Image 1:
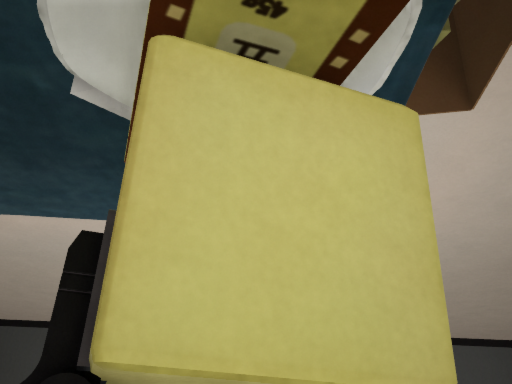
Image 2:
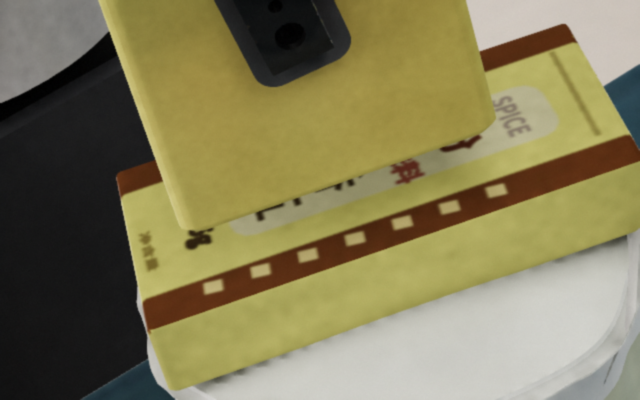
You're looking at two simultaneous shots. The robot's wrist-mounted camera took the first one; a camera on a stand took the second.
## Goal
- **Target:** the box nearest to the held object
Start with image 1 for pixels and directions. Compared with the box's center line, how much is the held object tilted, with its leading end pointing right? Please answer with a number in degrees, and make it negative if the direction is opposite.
0
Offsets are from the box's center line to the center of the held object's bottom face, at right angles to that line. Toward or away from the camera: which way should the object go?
Away from the camera
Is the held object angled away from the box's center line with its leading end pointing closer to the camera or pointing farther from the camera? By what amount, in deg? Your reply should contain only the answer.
0°
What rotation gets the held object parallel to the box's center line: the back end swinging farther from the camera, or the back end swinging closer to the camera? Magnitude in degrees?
0°
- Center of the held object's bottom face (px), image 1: (251, 143)
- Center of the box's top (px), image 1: (227, 101)
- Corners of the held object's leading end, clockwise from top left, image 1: (156, 27), (419, 103), (304, 207), (128, 172)
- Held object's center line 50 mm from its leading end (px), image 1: (240, 304)
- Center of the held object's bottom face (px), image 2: (310, 99)
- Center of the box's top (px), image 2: (367, 167)
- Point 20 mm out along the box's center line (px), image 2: (347, 103)
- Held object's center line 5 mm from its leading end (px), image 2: (304, 83)
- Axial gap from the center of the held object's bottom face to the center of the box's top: 1.93 cm
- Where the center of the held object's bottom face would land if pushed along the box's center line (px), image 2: (329, 161)
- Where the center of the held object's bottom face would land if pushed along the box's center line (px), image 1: (254, 93)
